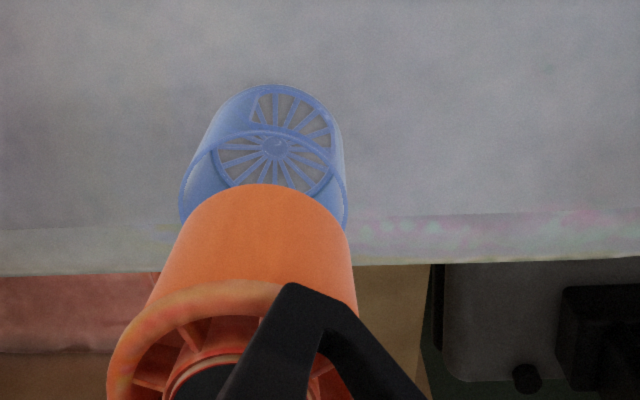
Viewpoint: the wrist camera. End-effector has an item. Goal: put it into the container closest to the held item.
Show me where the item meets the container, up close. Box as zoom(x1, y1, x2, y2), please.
zoom(70, 30, 440, 400)
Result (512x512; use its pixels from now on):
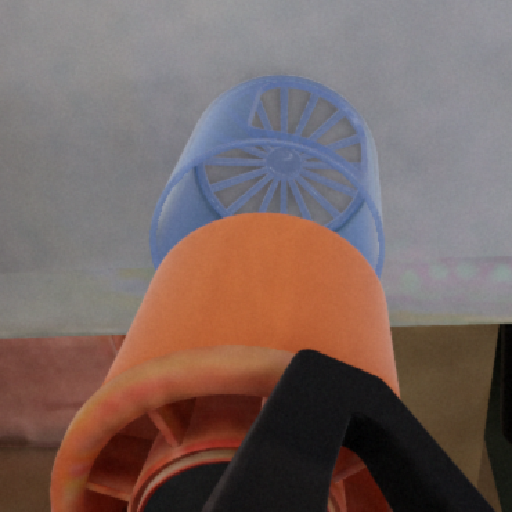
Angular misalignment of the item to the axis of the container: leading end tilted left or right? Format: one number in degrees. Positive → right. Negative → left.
-1
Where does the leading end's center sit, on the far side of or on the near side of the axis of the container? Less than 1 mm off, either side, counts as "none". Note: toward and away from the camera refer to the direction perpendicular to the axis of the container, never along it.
Near side
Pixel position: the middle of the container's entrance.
(267, 249)
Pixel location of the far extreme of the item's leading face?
(250, 412)
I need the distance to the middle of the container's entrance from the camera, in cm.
21.7 cm
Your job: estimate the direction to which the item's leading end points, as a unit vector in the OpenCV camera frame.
[0.00, -0.47, 0.88]
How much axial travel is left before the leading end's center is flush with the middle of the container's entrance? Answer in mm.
32 mm
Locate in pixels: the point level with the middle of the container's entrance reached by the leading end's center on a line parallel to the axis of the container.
(280, 245)
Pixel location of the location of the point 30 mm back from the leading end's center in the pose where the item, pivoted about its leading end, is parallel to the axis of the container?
(252, 410)
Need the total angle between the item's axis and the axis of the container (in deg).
1°
